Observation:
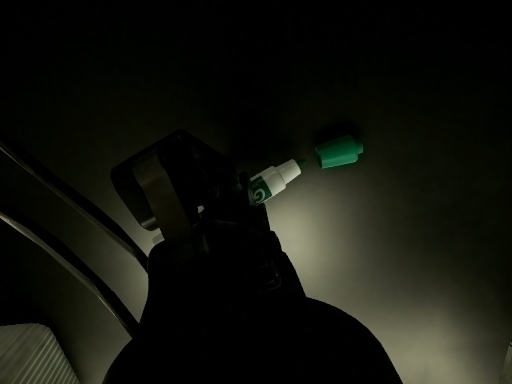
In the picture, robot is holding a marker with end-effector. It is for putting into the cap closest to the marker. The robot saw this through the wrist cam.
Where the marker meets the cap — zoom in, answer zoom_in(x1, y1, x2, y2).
zoom_in(240, 110, 340, 210)
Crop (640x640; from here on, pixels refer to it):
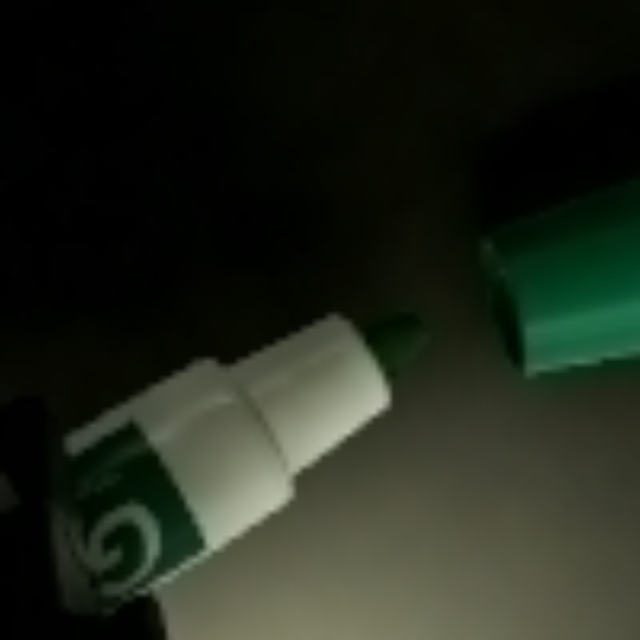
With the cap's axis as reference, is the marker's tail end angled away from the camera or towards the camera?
towards
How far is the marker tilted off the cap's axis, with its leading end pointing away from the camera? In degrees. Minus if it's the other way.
10
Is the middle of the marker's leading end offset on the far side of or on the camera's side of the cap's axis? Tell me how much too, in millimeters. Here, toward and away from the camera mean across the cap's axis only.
Unclear from this view: probably between 8.0 mm to the camera's side and 11.0 mm to the far side. I'd look again from closer, or from another side.
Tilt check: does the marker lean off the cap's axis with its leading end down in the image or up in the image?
up
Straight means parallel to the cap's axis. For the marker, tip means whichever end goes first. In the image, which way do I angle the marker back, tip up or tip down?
Tip down
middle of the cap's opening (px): (502,303)
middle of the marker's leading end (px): (418,324)
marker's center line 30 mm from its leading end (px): (175,473)
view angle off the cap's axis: 81°
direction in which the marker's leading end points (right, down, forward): [0.85, -0.52, 0.07]
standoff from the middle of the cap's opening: 9.2 mm
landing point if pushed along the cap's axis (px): (505,301)
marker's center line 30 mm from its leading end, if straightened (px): (141,398)
